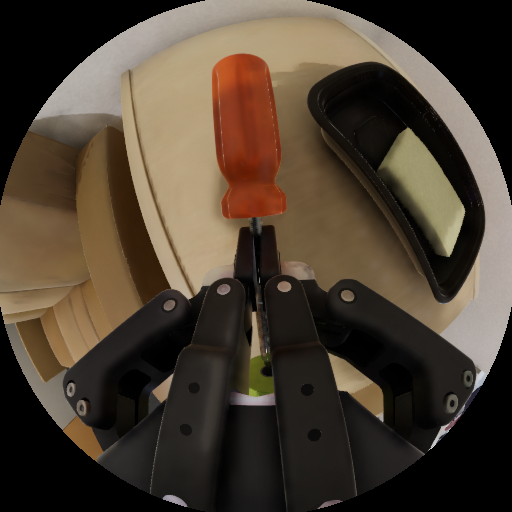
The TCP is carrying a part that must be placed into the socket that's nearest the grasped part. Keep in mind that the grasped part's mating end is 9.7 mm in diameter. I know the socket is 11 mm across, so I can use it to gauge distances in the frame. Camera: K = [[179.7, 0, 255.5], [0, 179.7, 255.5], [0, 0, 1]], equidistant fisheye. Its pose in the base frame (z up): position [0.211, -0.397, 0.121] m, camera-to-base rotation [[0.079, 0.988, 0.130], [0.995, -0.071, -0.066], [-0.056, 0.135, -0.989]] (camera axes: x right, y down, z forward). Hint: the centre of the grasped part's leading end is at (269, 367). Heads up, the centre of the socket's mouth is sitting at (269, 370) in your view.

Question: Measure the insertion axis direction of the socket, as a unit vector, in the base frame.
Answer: [1.00, 0.00, 0.00]
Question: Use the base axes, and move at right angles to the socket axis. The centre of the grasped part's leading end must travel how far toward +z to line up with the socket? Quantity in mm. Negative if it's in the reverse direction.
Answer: 2.2
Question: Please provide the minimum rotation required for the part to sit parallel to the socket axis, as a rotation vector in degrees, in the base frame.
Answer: [0, -9, 0]
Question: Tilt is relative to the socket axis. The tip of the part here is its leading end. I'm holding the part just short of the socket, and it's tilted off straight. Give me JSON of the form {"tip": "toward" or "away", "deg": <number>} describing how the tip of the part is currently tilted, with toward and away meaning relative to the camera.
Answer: {"tip": "away", "deg": 9}
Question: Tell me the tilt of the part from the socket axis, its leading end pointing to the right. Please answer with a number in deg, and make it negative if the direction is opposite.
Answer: 1
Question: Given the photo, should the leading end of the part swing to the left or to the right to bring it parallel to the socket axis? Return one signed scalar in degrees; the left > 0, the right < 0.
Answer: 1
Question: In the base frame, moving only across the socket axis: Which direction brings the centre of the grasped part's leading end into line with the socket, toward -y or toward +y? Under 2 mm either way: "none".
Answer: none
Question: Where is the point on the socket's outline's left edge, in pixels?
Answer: (261, 371)
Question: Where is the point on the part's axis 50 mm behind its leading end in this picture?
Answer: (264, 312)
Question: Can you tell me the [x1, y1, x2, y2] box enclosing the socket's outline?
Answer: [261, 366, 277, 376]
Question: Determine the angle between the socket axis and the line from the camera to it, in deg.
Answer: 46 deg
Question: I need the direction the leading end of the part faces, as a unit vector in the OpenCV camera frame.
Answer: [0.10, 0.95, 0.29]
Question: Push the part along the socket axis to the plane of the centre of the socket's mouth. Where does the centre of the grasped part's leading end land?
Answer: (269, 368)
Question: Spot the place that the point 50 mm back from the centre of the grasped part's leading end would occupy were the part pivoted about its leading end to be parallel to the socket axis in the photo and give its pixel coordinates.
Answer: (264, 306)
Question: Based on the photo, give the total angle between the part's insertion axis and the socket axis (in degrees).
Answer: 9 deg
